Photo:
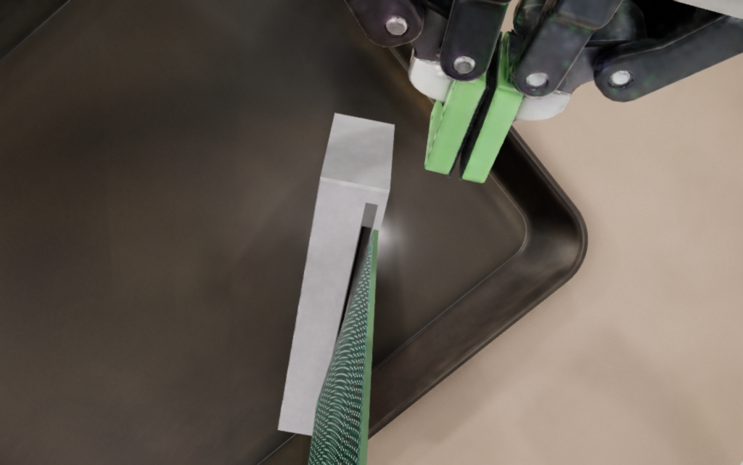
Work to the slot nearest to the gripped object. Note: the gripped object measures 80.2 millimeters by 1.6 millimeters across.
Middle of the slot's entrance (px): (347, 312)
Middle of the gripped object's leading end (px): (344, 324)
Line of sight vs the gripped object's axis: 40.2 degrees
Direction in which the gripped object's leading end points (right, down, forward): [0.04, -0.54, 0.84]
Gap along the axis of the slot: 22 mm
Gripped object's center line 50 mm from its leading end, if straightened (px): (328, 445)
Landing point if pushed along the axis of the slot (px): (350, 282)
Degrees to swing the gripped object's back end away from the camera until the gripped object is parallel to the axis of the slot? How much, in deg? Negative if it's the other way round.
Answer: 3.5
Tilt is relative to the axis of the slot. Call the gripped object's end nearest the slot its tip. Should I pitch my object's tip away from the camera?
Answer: No.
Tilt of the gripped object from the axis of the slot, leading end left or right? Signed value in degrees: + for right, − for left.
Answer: -1.1
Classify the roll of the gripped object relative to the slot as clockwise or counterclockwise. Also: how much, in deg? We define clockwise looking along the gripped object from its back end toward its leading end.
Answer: Clockwise, 4.6 degrees
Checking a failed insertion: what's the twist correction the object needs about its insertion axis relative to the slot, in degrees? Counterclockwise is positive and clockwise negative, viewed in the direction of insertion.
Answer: 4.6°
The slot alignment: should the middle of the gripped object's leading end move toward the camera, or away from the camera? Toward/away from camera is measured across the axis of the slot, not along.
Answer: Away
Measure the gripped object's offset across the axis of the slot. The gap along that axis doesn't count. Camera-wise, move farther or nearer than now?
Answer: Farther
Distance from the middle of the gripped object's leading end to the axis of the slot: 15 mm
